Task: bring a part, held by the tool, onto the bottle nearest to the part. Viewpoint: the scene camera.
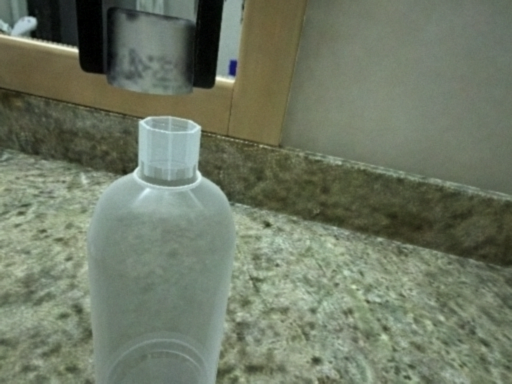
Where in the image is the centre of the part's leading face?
[151, 85]

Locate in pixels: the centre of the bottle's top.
[170, 123]

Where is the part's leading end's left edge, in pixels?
[106, 80]

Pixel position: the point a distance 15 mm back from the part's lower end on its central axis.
[153, 38]

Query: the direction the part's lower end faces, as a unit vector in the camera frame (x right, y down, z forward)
[-0.16, 0.90, 0.41]

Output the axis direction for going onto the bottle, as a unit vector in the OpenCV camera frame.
[-0.16, 0.89, 0.43]

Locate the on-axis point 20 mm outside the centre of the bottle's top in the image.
[173, 70]

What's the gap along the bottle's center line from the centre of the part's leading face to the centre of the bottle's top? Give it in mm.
15 mm

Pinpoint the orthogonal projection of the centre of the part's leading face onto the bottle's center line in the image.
[173, 84]

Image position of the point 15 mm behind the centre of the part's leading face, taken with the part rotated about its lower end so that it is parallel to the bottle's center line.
[152, 38]

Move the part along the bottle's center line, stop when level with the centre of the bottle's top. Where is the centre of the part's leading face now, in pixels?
[150, 127]

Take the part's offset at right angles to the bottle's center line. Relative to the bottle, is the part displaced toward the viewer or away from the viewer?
Toward the viewer

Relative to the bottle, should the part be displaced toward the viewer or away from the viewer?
Away from the viewer
